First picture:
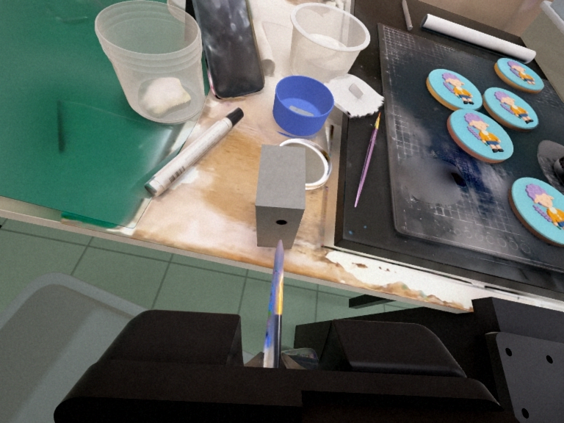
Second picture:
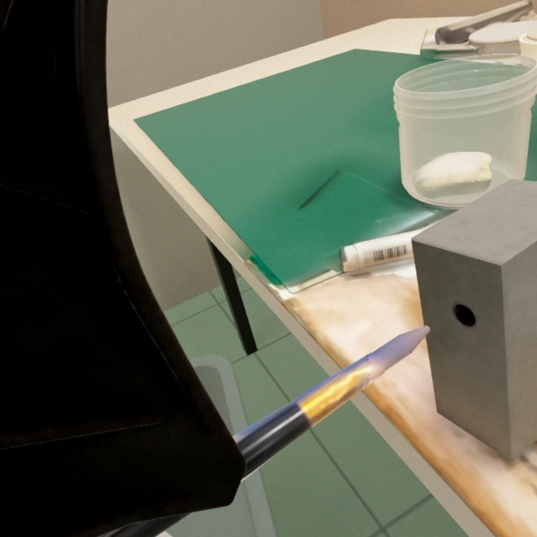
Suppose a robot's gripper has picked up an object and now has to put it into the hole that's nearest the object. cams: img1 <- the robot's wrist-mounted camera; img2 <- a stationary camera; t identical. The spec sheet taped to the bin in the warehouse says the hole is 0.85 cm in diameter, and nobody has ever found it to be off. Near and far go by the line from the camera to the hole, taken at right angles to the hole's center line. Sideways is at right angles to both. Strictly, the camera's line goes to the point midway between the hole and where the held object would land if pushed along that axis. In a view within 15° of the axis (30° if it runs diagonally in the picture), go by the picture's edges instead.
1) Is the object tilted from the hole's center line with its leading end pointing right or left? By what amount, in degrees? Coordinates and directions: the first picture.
right, 1 deg
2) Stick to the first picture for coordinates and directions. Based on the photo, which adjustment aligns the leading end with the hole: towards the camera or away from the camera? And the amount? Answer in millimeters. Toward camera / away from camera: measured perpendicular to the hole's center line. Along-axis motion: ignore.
away, 4.6 mm
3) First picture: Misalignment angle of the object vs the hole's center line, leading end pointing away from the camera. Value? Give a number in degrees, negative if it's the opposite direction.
0
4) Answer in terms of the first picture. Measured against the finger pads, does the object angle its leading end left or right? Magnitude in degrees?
right, 1 deg
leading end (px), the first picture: [280, 240]
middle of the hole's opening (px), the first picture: [281, 222]
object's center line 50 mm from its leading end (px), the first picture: [275, 314]
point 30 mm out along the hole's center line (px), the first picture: [279, 260]
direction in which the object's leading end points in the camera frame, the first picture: [0.06, -0.88, 0.46]
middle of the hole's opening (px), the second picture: [464, 315]
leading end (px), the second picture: [427, 328]
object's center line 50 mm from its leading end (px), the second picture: [300, 414]
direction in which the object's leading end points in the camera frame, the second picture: [0.83, -0.44, 0.33]
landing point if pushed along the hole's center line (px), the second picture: [462, 303]
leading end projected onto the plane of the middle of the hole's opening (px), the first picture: [281, 219]
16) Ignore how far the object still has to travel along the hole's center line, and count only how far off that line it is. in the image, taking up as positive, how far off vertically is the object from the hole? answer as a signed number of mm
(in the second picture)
+3.4 mm
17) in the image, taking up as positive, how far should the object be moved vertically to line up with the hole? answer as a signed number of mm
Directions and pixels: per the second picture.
-3.4 mm
